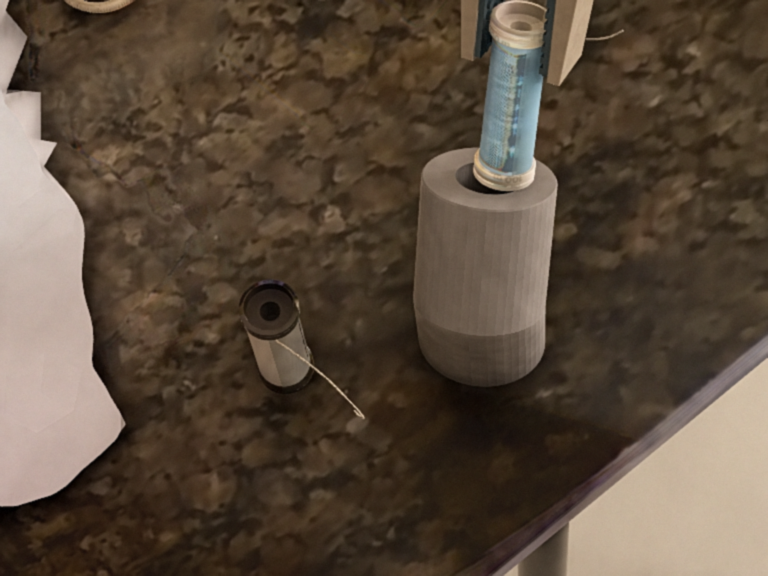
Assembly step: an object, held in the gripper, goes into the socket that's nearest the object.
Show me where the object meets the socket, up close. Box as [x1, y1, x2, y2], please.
[370, 0, 650, 280]
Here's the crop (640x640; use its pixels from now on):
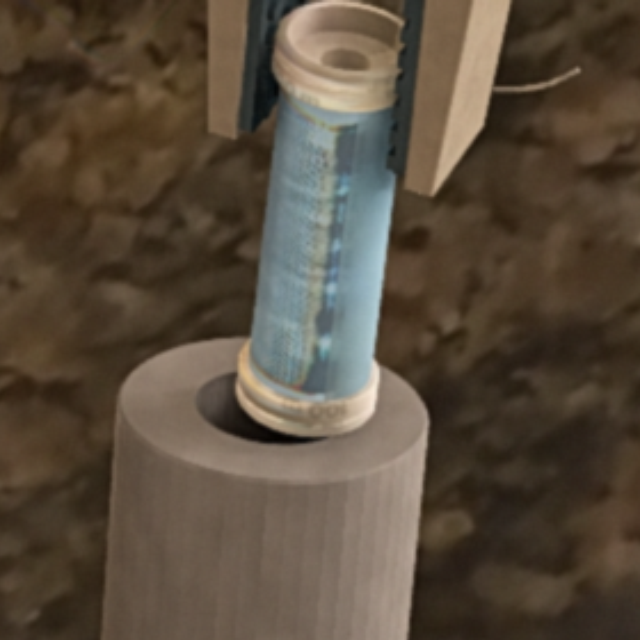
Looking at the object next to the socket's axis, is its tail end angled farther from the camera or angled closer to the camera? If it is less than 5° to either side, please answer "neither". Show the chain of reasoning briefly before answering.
If it were straight, the object would be seen about 63° from end-on
It's seen about 55° from end-on
Its tail end leans 63 - 55 = 8° closer to the camera, so its leading end points farther from the camera
So: Closer
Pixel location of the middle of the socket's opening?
(273, 406)
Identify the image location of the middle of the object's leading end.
(304, 398)
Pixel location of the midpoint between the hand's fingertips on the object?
(348, 109)
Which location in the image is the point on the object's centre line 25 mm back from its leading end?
(322, 254)
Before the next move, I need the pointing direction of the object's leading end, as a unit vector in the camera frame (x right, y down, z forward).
[-0.07, 0.79, 0.61]
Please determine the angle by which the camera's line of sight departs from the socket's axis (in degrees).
63
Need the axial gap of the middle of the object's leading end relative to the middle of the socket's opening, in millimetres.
1.5
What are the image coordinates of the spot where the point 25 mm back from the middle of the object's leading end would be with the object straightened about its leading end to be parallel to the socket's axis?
(318, 242)
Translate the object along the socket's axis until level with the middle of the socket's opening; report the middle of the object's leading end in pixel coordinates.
(303, 407)
